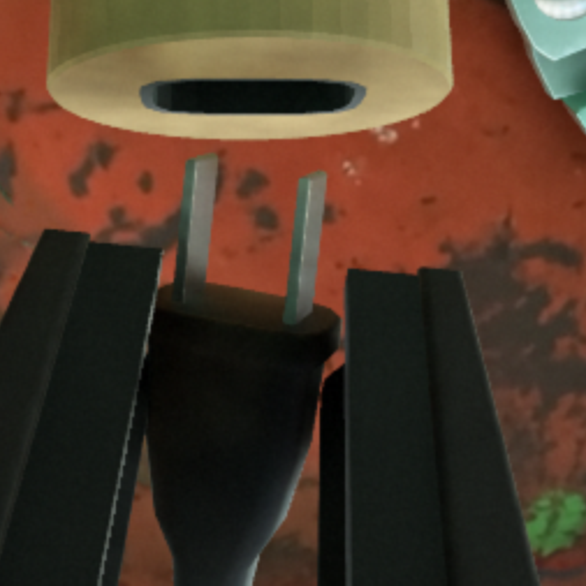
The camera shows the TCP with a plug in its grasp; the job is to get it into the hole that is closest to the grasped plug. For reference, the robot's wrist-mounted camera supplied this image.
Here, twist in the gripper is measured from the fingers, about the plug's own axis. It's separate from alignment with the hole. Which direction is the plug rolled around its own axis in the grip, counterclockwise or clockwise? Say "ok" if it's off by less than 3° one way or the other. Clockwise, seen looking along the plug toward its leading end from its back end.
Counterclockwise
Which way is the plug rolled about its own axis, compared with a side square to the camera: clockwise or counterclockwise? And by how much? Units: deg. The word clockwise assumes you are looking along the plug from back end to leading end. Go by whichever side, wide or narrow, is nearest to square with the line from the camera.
Counterclockwise, 20°
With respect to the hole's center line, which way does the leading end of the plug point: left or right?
Right
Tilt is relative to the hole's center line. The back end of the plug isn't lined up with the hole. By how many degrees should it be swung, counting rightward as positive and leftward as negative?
+6°
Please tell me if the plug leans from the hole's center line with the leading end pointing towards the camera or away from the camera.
Towards
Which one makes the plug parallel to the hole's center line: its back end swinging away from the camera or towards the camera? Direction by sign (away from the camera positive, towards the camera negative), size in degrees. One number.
-20
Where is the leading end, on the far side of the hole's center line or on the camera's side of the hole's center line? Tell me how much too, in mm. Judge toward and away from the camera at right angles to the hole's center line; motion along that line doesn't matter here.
Camera's side, 8.1 mm
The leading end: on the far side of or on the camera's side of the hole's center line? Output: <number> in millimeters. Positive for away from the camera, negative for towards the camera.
-8.1
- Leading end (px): [257, 164]
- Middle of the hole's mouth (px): [253, 98]
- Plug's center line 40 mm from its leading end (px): [220, 510]
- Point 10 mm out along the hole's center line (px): [254, 179]
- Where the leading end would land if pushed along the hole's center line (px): [256, 80]
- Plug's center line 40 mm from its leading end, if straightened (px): [260, 557]
